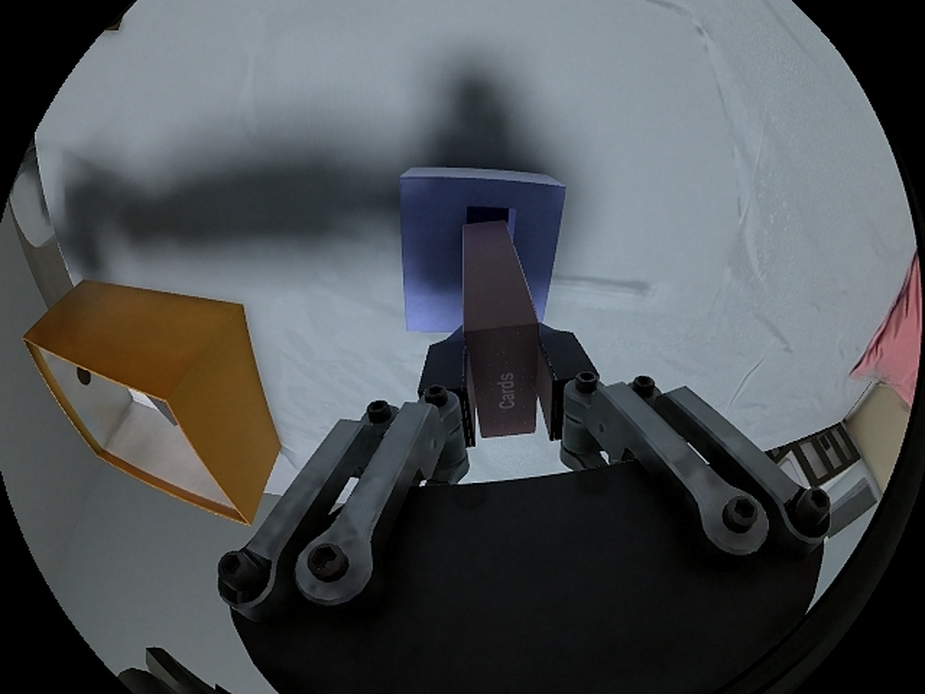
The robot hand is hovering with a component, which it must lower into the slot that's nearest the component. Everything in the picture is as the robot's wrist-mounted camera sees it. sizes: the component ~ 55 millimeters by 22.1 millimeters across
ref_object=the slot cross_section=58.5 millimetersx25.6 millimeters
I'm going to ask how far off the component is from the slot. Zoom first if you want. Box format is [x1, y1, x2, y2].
[310, 90, 640, 420]
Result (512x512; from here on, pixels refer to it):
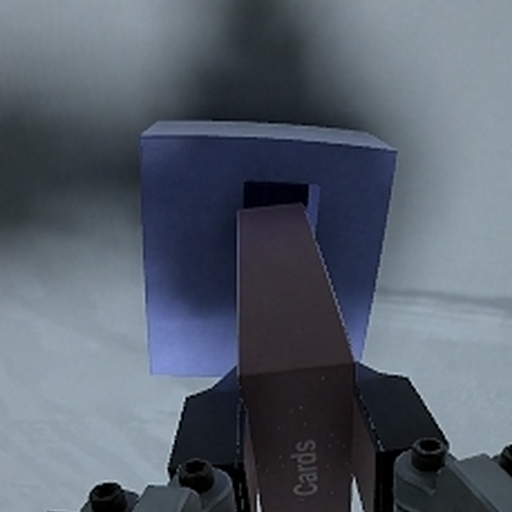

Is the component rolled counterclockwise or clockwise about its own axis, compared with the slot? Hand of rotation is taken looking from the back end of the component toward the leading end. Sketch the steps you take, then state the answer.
Across its leading end, its midline runs from (246, 281) to (308, 274)
Matched to the slot, that would run from (246, 276) to (308, 279)
So it's rolled about 10° counterclockwise
Final answer: Counterclockwise

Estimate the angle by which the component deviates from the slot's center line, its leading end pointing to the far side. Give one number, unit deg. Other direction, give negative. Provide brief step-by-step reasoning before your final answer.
Leading end at (277, 277)
50 mm back along its center line: (290, 361)
If it were straight, that would be at (290, 353)
The difference has a component of 8.6 px to the far side
At about 3.08 px/mm, that's 8.6 / 3.08 = 2.8 mm
Its back end leans asin(2.8 / 50) = 3° that way, so its leading end points to the near side
Final answer: -3

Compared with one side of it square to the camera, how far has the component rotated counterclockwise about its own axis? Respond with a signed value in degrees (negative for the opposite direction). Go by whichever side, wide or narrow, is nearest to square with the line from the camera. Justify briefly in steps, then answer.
Across its leading end, its midline runs from (246, 281) to (308, 274)
Square to the camera, that would run from (247, 282) to (308, 273)
So it's rolled about 2° clockwise
Final answer: -2

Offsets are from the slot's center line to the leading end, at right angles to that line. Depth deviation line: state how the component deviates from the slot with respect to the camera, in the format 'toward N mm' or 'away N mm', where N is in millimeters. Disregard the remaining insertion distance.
away 4.6 mm

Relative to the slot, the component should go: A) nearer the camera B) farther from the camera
A

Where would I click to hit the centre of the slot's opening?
(276, 262)

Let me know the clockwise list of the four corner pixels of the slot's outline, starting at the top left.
(244, 180), (320, 185), (303, 334), (237, 331)

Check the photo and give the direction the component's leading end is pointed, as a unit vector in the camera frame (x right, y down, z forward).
[0.00, -0.65, 0.76]

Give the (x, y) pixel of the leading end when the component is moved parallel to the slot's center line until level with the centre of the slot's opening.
(277, 273)

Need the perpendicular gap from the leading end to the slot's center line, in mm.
4.6 mm
